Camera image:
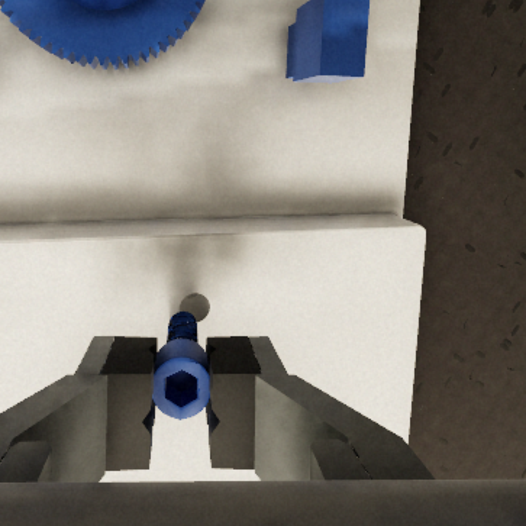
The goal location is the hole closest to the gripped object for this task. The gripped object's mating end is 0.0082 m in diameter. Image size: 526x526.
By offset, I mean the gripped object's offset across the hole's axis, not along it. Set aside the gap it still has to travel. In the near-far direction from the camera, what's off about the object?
It's too far from the camera.

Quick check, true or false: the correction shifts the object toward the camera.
True

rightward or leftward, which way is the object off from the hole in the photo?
leftward

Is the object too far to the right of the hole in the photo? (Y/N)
N

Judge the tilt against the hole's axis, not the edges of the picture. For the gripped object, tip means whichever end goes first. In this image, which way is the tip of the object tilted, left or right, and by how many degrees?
Right, 6 degrees

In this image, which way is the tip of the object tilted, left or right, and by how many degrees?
Right, 6 degrees

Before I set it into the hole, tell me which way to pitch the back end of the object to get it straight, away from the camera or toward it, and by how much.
Away from the camera by 9°

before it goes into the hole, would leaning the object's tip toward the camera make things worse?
no

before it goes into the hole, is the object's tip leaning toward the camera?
no
